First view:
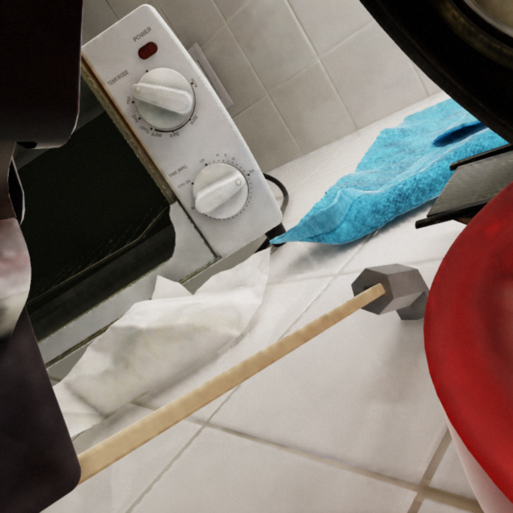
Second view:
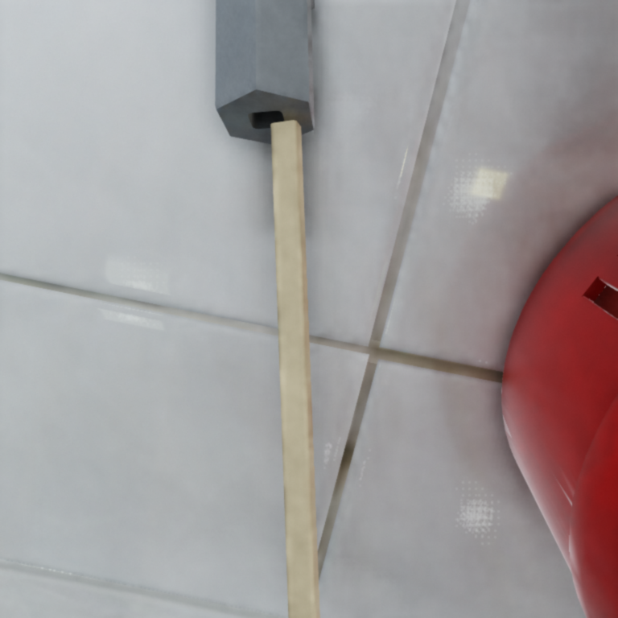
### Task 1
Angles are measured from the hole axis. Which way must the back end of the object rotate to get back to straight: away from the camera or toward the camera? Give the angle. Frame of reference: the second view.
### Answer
Toward the camera, 9°
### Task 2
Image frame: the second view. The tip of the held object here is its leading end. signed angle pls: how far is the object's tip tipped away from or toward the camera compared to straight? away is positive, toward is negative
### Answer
-9°
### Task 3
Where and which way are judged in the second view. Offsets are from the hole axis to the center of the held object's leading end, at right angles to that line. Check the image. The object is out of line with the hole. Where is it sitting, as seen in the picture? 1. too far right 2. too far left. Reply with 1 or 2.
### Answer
1
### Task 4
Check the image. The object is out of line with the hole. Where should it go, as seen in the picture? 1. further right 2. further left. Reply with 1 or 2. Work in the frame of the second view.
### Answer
2
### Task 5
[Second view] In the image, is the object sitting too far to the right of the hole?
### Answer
Yes
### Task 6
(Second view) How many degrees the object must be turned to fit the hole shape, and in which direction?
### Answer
9° clockwise
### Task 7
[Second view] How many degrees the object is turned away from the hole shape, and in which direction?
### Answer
9° counterclockwise
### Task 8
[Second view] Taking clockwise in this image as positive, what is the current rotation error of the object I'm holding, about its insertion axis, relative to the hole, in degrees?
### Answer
-9°
